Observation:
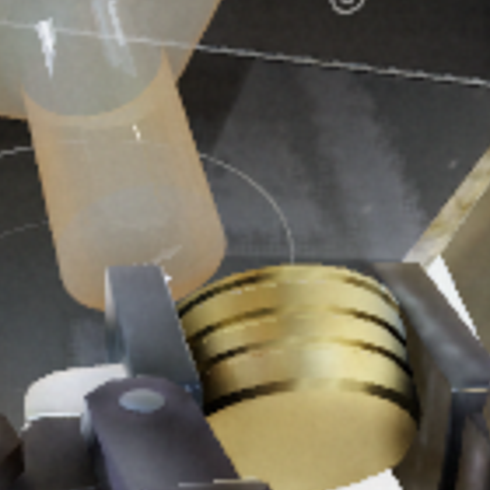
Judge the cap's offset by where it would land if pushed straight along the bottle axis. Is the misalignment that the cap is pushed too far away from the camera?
No
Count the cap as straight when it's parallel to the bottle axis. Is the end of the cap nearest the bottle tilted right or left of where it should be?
right
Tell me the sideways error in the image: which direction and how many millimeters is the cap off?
Right, 15 mm
